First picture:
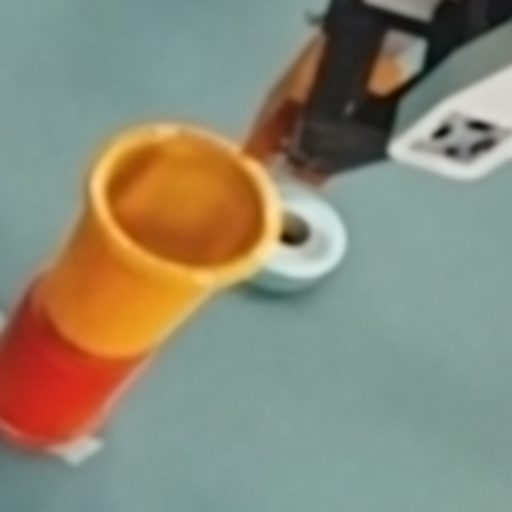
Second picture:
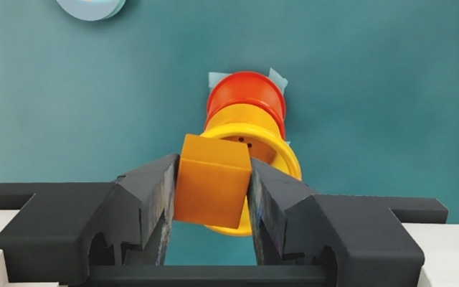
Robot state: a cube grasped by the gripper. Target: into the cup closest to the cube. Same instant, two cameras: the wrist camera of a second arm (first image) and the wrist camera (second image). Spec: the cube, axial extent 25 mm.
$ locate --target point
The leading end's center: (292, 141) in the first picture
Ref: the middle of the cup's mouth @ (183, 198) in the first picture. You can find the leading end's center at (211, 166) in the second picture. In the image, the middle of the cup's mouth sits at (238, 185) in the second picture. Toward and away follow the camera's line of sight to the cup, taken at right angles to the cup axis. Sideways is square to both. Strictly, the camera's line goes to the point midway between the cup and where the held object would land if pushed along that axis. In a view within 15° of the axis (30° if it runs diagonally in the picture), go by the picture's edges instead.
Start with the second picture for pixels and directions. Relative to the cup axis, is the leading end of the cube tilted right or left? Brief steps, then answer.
Leading end at (211, 166)
20 mm back along its center line: (210, 189)
If it were straight, that would be at (206, 189)
The difference has a component of 4.6 px right
At about 2.79 px/mm, that's 4.6 / 2.79 = 1.6 mm
Its back end leans asin(1.6 / 20) = 5° that way, so its leading end points left
=> Left
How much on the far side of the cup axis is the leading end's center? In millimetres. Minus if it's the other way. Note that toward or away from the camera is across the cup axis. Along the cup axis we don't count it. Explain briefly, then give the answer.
The second picture: leading end at (211, 166), cup at (238, 185)
The first picture: leading end at (292, 141), cup at (183, 198)
Let g be the gap along the axis, d the offset away from the second picture's camera, and s the offset to the right in the second picture
s ≈ -12.9 mm
In the second picture it looks -6.9 mm out along the axis: 0.46 g + 0.89 d + 0.07 s = -6.9
In the first picture it looks 26.9 mm out along the axis: 0.71 g - 0.16 d - 0.69 s = 26.9
Solving: g = 21.3 mm, d = -17.8 mm
=> -17.8
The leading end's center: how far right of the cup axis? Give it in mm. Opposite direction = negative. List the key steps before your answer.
Leading end at (211, 166), cup at (238, 185)
Gap along the axis ≈ 21.4 mm
Pushed straight in, it lands at (216, 146)
Its miss has a component of 27.5 px left
Scale that way ≈ 2.13 px/mm
Offset = 27.5 / 2.13 = 12.9 mm
=> -12.9
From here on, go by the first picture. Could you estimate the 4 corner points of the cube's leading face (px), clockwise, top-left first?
(265, 93), (346, 127), (319, 191), (236, 156)
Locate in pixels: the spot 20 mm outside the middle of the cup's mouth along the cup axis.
(217, 154)
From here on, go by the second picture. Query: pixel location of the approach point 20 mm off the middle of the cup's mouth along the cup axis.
(236, 206)
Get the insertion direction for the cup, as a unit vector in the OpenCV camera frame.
[0.06, -0.36, 0.93]
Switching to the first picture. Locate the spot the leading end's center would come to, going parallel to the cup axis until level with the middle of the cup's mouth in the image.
(250, 189)
